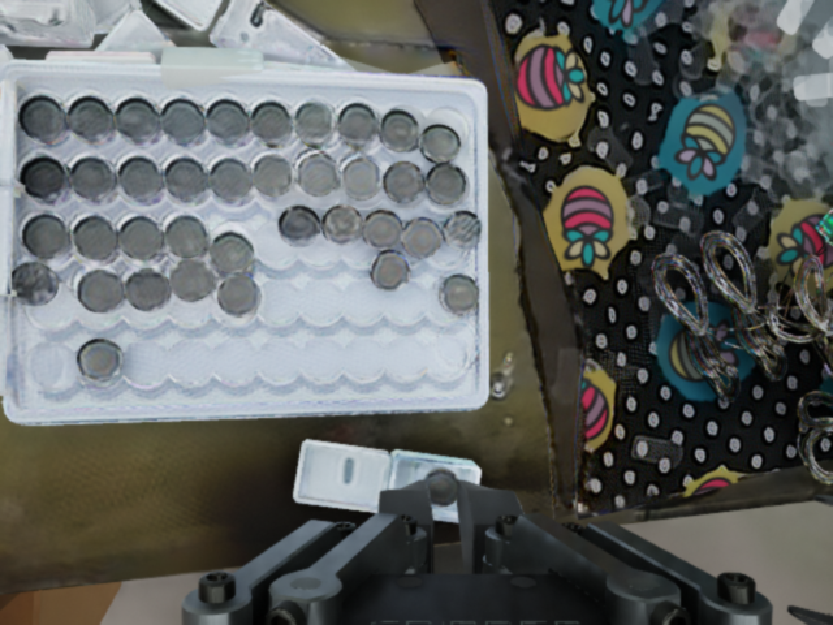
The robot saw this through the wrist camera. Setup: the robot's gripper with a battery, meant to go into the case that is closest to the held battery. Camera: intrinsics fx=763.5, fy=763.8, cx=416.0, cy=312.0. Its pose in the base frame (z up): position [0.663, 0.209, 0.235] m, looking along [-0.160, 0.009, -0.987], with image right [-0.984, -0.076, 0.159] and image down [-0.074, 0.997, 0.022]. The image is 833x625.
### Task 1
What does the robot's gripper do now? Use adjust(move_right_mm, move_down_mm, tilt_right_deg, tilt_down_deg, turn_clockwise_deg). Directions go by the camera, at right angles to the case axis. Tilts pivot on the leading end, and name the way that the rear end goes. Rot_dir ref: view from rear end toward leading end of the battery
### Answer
adjust(-1.5, 2.0, 8, -4, 0)
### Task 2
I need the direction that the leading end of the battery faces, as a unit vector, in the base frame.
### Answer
[-0.14, -0.08, -0.99]
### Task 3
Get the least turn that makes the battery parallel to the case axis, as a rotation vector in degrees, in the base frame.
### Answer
[4, -8, 0]
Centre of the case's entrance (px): (433, 489)
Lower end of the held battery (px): (440, 485)
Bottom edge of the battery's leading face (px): (440, 504)
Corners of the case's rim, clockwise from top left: (398, 458), (477, 470), (469, 520), (389, 509)
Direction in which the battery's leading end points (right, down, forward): [-0.02, -0.09, 1.00]
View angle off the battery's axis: 18 deg
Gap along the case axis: 2.9 mm
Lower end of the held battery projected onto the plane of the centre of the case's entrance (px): (438, 483)
